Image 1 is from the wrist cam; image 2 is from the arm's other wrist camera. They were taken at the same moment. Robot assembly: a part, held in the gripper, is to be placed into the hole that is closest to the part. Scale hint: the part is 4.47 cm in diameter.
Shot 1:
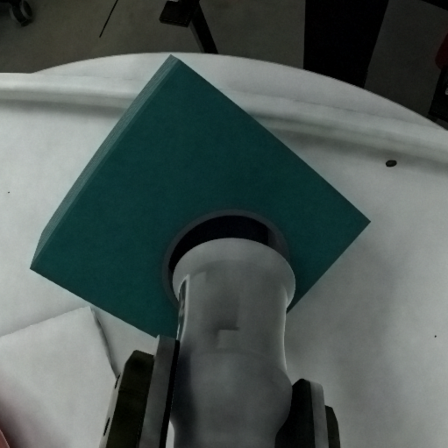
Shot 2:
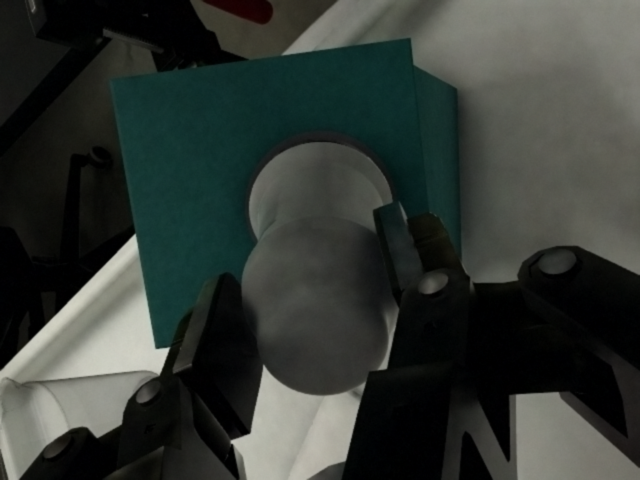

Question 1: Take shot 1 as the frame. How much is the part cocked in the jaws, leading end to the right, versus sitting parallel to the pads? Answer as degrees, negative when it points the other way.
0
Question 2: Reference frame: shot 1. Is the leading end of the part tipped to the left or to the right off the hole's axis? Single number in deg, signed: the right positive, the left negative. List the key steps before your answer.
Leading end at (233,283)
50 mm back along its center line: (226,402)
If it were straight, that would be at (272,372)
The difference has a component of 55.1 px to the left
At about 3.44 px/mm, that's 55.1 / 3.44 = 16.0 mm
Its rear end leans asin(16.0 / 50) = 19° that way, so its leading end points to the right
So: +19
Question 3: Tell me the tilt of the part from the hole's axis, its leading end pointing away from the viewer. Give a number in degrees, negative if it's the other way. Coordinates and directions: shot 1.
-9
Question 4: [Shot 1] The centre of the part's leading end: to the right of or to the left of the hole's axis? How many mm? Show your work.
Leading end at (233,283), hole at (227,270)
Gap along the axis ≈ 10.2 mm
Pushed straight in, it lands at (228,270)
Its miss has a component of 0.9 px to the right
Scale that way ≈ 2.6 px/mm
Offset = 0.9 / 2.6 = 0.3 mm
So: Right, 0.3 mm
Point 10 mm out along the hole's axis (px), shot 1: (232,283)
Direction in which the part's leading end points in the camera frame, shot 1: [0.03, -0.70, 0.72]
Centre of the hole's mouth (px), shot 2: (320,207)
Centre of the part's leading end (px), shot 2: (320,209)
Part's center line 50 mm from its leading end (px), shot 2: (322,298)
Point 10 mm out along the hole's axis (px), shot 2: (320,210)
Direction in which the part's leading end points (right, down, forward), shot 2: [0.00, -0.47, 0.88]
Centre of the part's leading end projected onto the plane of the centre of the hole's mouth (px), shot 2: (321,206)
